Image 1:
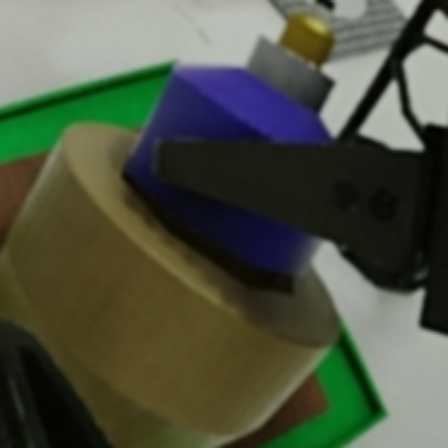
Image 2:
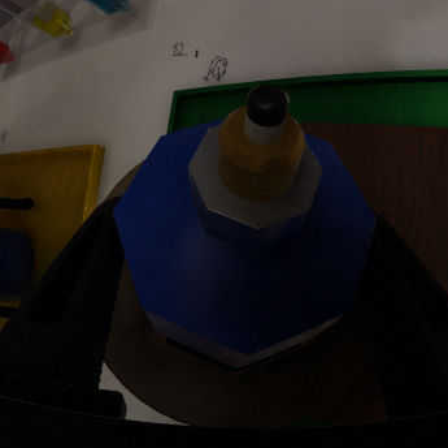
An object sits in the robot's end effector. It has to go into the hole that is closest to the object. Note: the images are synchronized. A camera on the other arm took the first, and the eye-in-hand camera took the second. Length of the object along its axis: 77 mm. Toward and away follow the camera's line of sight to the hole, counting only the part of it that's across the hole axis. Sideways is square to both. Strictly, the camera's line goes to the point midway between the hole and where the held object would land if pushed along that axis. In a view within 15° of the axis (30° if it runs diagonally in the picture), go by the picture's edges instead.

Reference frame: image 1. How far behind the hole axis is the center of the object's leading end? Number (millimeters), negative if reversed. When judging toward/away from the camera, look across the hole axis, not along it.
0
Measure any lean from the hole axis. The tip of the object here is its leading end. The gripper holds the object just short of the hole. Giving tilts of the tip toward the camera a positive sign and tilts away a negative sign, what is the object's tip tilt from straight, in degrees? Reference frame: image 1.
+2°
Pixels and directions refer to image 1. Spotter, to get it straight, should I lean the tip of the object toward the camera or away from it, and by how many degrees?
Away from the camera, 2°
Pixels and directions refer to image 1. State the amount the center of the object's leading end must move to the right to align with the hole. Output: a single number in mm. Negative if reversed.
1
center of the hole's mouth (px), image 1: (211, 220)
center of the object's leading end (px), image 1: (216, 210)
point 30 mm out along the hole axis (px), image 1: (261, 144)
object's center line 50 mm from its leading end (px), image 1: (290, 73)
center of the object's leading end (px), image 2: (238, 262)
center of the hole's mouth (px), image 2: (237, 267)
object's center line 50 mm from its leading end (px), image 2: (254, 182)
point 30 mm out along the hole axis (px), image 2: (243, 237)
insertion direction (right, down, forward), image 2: [0.00, 0.45, 0.89]
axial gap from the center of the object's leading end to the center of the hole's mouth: 4 mm
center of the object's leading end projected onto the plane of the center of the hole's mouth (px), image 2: (238, 265)
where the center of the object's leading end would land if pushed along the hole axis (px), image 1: (210, 219)
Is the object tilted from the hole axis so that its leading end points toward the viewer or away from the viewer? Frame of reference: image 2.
toward
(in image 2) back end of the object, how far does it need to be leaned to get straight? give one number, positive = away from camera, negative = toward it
-4°
